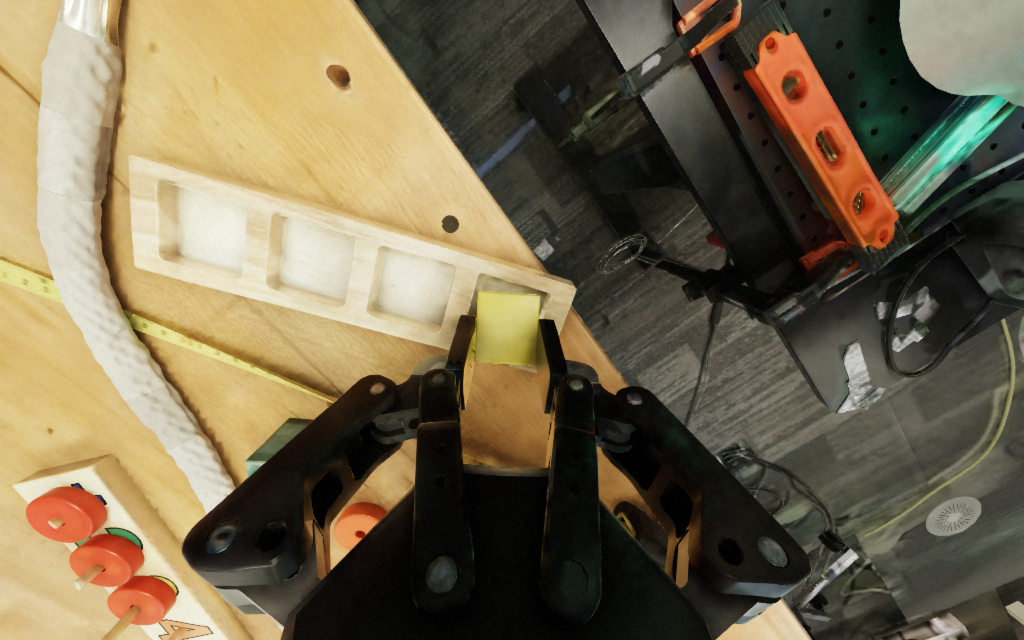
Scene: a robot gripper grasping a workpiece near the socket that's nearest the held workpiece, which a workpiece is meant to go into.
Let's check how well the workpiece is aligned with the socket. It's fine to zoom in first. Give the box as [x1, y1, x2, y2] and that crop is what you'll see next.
[440, 240, 590, 390]
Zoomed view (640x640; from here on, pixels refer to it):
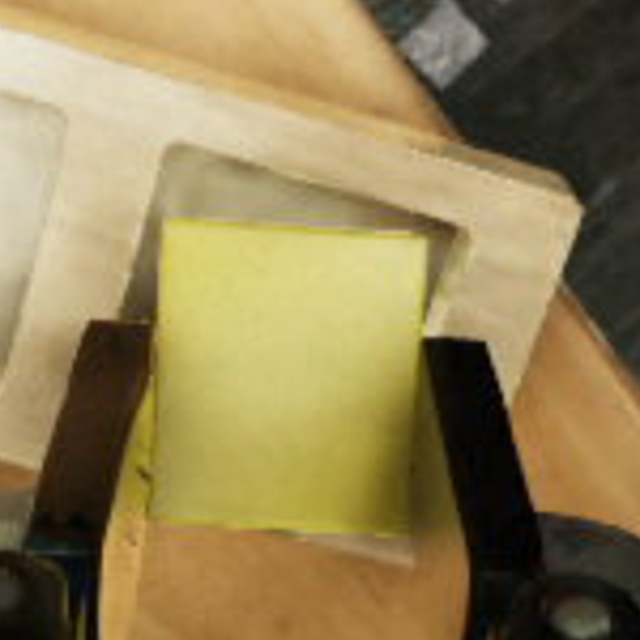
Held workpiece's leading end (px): [282, 362]
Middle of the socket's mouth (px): [277, 328]
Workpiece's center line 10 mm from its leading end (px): [284, 371]
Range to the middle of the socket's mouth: 18.0 cm
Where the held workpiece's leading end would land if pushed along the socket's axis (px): [281, 327]
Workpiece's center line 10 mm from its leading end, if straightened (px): [282, 393]
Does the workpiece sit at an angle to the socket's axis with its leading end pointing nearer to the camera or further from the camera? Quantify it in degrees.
14.2° further
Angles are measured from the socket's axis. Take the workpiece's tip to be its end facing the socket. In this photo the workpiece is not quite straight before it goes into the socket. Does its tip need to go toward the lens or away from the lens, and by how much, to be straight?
Toward the lens, 14.2°
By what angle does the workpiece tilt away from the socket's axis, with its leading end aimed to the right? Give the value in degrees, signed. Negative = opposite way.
-1.4
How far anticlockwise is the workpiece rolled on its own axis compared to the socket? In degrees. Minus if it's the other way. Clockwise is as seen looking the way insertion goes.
13.0
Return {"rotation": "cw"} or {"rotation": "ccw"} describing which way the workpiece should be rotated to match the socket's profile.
{"rotation": "cw"}
